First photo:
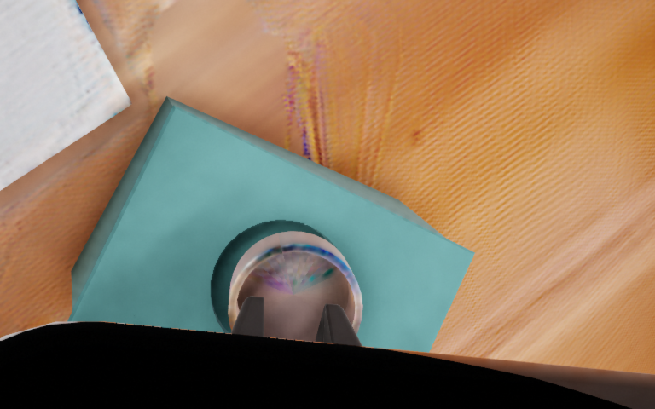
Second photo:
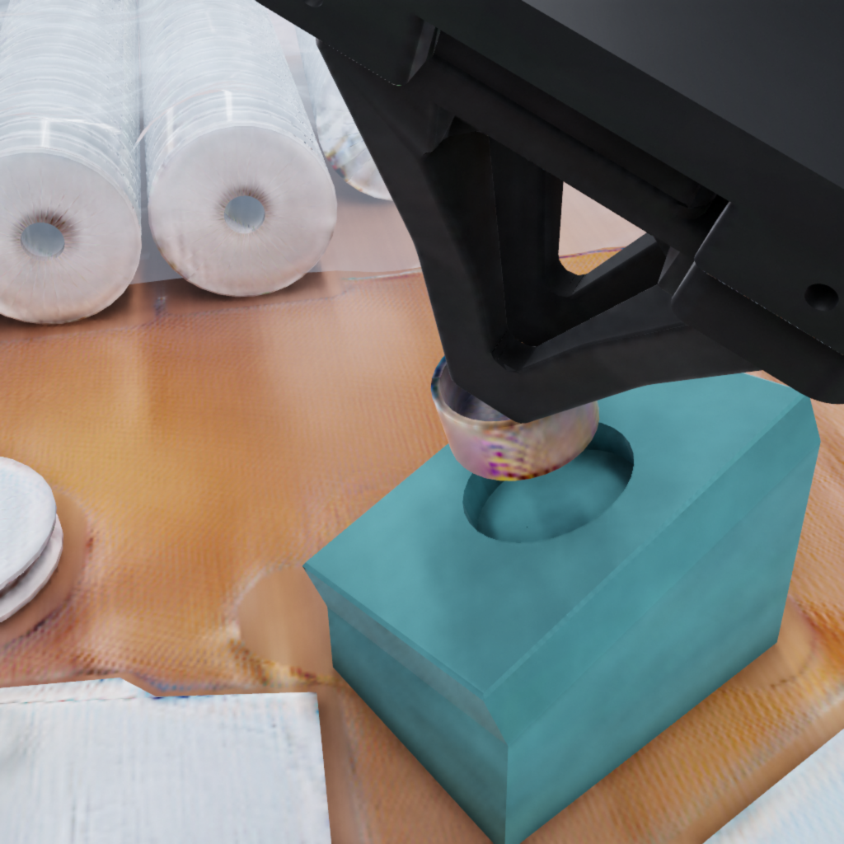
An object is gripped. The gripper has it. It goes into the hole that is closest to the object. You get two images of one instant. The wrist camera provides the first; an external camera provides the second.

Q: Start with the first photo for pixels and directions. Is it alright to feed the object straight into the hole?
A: Not yet. Tilt the object's back end 3.6 deg to the right and 8.5 deg toward the top of the picture, pivoting on its leading end. Then guide it straight in.
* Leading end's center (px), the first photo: (292, 292)
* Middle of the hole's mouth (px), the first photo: (280, 289)
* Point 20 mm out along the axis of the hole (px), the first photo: (290, 302)
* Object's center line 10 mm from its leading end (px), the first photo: (295, 306)
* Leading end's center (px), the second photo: (523, 424)
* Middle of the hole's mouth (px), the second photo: (546, 478)
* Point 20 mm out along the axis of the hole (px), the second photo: (509, 392)
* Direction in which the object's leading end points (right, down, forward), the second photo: [0.27, 0.71, 0.66]
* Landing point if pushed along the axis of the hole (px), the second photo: (544, 473)
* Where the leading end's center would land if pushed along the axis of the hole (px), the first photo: (286, 285)
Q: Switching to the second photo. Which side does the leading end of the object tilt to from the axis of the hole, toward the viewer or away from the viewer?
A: Away
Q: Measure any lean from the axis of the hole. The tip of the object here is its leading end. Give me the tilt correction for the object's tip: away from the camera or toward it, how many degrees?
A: Toward the camera, 7.9°
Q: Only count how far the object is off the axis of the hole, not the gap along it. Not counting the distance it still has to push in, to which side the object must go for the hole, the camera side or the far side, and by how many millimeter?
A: To the camera side, 1.6 mm.
